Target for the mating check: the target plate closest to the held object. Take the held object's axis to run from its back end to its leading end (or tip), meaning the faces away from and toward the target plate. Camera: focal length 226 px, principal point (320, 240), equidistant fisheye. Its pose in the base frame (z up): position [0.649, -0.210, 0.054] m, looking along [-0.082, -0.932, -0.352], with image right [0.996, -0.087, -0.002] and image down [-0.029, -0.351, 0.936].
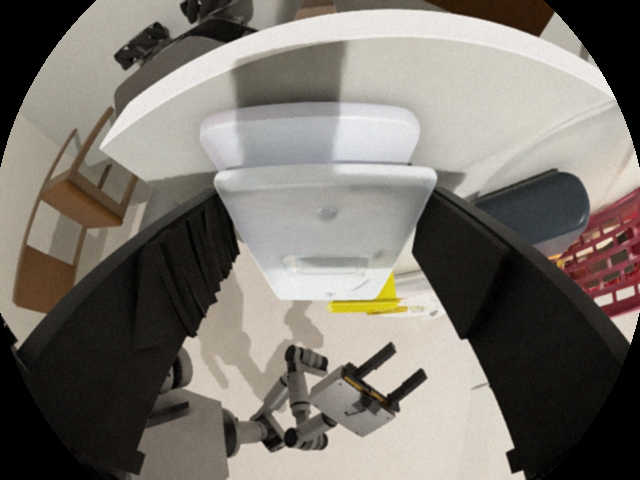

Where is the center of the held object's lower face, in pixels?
(326, 255)

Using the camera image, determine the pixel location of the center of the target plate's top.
(314, 215)

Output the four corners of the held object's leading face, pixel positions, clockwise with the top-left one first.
(211, 168), (440, 165), (377, 293), (276, 294)

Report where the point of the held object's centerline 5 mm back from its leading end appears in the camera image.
(327, 265)

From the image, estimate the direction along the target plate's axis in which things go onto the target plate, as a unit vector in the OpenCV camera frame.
[0.00, -0.94, 0.35]

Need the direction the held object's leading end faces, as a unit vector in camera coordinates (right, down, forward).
[0.00, -0.84, 0.55]

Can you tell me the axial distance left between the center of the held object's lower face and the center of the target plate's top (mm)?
16.7 mm

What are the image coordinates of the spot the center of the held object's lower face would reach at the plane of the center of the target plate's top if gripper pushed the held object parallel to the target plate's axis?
(326, 224)

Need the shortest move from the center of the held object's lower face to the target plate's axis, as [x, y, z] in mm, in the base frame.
[-5.2, 10.7, 0.0]

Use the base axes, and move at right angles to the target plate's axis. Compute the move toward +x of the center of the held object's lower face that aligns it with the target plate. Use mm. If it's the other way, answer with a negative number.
-5.2

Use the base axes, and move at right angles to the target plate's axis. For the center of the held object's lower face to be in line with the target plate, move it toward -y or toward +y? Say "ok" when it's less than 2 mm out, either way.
+y

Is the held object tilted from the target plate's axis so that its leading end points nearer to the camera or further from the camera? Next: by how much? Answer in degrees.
further, 13°

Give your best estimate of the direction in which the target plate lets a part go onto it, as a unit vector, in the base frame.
[0.00, 0.00, -1.00]

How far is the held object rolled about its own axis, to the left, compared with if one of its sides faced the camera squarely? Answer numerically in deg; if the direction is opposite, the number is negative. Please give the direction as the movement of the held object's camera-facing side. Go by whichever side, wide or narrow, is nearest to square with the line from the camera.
0

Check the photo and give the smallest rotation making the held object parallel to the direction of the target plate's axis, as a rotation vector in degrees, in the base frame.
[13, -1, 0]

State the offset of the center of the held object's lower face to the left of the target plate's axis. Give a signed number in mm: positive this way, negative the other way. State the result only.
-6.1

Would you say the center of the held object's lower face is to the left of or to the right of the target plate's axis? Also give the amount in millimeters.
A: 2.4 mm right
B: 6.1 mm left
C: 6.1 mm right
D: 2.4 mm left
C

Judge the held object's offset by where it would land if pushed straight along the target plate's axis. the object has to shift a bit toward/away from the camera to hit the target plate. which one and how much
toward, 10.2 mm

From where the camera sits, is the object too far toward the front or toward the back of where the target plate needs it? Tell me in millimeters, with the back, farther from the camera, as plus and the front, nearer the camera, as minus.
+10.2 mm
